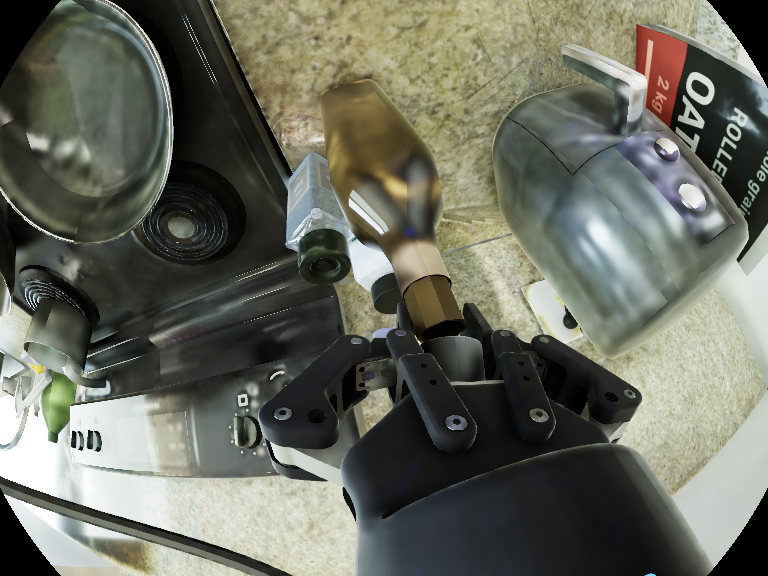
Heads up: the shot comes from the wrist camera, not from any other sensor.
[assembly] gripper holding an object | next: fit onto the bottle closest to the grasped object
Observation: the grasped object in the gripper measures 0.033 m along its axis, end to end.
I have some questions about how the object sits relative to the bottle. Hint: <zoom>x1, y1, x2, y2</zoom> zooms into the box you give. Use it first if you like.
<zoom>400, 300, 520, 420</zoom>
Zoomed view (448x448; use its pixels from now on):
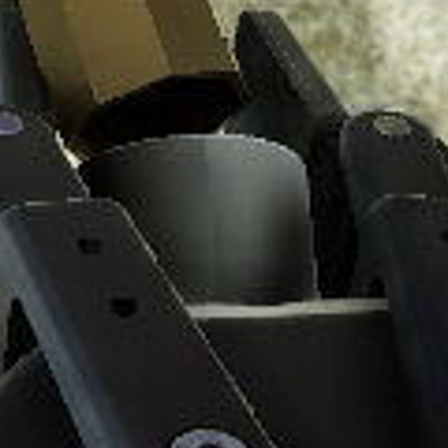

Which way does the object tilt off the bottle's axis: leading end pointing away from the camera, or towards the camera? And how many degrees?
1° towards

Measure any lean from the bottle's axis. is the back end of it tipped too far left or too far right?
left

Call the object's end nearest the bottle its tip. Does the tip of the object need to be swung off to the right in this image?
No.

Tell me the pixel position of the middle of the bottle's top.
(160, 123)

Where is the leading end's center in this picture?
(182, 175)

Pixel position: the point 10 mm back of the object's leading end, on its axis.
(187, 252)

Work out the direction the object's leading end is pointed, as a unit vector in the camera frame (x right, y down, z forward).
[0.02, -0.86, 0.52]

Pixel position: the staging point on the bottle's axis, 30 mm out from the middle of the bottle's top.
(235, 339)

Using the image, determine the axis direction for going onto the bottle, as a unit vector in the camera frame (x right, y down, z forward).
[-0.21, -0.79, 0.58]

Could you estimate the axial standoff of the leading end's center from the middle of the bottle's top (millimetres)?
7.8

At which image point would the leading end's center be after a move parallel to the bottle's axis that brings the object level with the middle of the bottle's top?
(163, 122)
